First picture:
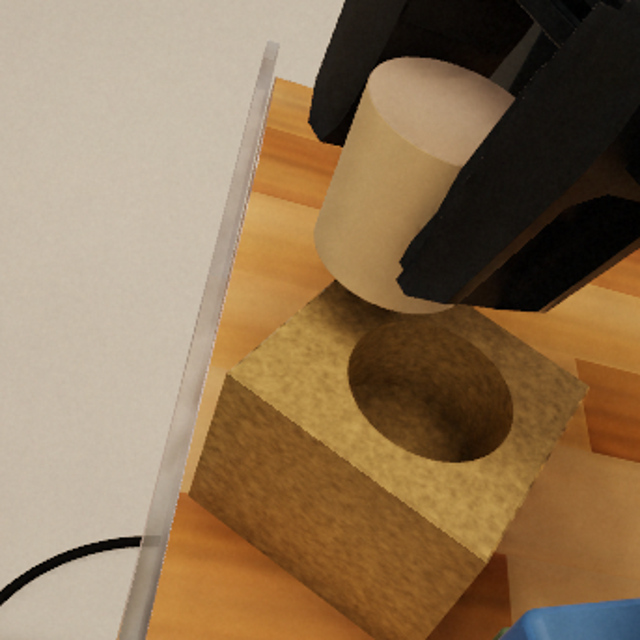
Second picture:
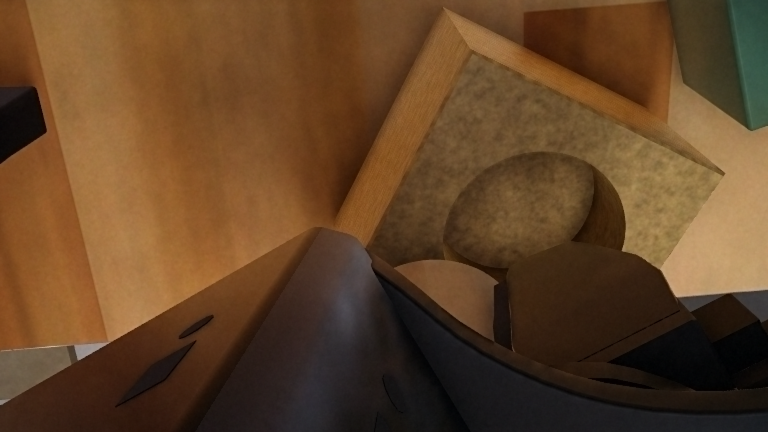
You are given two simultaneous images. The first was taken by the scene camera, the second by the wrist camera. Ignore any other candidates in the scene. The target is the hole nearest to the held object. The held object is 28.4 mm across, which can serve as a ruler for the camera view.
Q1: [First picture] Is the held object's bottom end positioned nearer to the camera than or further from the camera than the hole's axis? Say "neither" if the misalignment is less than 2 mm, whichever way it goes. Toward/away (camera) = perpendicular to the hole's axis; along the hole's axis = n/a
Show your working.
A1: The first picture: leading end at (393, 253), hole at (432, 387)
The second picture: leading end at (430, 341), hole at (534, 238)
Let g be the gap along the axis, d the offset away from the first picture's camera, and s the offset to the right in the first picture
s ≈ -16.1 mm
In the first picture it looks 16.4 mm out along the axis: 0.7 g + 0.71 d + 0.06 s = 16.4
In the second picture it looks 7.2 mm out along the axis: 0.48 g - 0.6 d - 0.64 s = 7.2
Solving: g = 10.8 mm, d = 13.8 mm
Answer: Further
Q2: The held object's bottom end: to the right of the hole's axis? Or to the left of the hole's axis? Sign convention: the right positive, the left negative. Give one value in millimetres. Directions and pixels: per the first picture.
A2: -16.1
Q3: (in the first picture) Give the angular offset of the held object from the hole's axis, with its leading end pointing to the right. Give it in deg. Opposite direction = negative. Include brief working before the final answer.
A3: Leading end at (393, 253)
20 mm back along its center line: (435, 162)
If it were straight, that would be at (434, 162)
The difference has a component of 0.5 px to the right
At about 6.39 px/mm, that's 0.5 / 6.39 = 0.1 mm
Its back end leans asin(0.1 / 20) = 0° that way
Answer: 0
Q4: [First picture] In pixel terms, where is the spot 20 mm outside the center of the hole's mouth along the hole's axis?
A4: (478, 307)
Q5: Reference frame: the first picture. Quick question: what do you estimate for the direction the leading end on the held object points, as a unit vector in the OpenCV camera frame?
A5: [-0.34, 0.68, 0.65]
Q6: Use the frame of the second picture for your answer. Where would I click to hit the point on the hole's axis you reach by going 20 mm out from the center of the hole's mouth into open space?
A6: (566, 300)
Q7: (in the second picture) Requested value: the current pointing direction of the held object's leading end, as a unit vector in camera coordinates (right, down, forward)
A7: [-0.04, -0.40, 0.92]
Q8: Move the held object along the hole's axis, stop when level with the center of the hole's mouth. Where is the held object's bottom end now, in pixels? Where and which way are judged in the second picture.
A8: (424, 306)
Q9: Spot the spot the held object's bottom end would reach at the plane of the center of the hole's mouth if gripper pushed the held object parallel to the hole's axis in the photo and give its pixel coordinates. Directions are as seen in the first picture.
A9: (374, 296)
